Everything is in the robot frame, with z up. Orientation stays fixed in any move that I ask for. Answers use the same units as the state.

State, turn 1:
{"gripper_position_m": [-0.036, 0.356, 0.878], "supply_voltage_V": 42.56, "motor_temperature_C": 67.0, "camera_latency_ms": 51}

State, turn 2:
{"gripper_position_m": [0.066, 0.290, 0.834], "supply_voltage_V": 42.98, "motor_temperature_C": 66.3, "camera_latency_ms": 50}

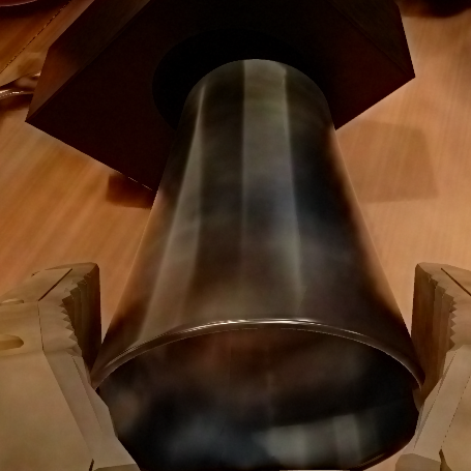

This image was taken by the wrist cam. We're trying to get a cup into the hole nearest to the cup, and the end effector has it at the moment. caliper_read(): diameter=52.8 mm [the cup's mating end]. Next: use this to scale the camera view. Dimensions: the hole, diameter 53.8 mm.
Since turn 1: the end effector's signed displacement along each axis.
[0.102, -0.066, -0.044]
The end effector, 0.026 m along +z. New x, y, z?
[0.066, 0.290, 0.860]
